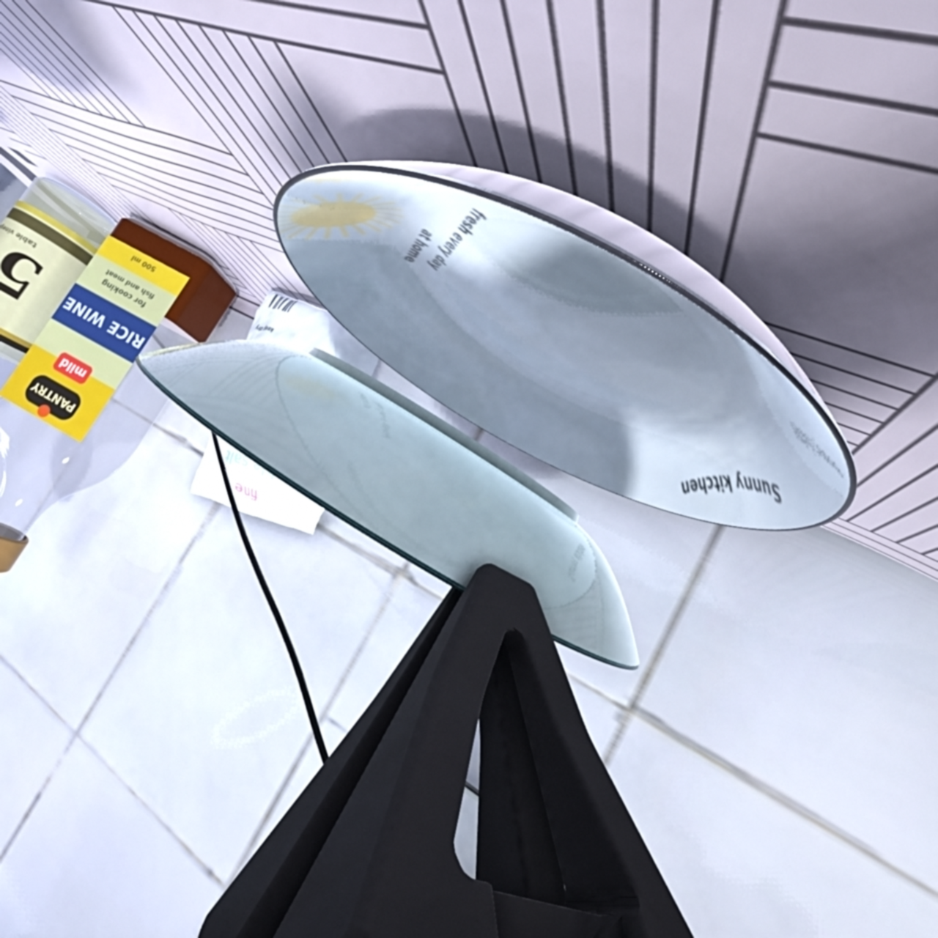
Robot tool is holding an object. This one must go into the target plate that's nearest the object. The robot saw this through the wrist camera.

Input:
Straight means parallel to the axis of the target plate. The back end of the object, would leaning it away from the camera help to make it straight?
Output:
No
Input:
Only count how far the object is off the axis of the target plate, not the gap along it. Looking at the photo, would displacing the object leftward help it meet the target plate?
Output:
No
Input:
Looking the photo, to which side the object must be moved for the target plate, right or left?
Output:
Right
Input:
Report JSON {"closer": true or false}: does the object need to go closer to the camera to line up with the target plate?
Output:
{"closer": true}
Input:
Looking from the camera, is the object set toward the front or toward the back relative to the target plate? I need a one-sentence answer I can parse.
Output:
It is set toward the back.
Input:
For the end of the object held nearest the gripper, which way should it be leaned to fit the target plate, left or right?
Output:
right
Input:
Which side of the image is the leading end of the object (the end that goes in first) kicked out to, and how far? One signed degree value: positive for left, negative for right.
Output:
-3°
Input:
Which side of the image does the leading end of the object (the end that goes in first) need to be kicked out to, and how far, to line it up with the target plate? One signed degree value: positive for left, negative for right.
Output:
3°
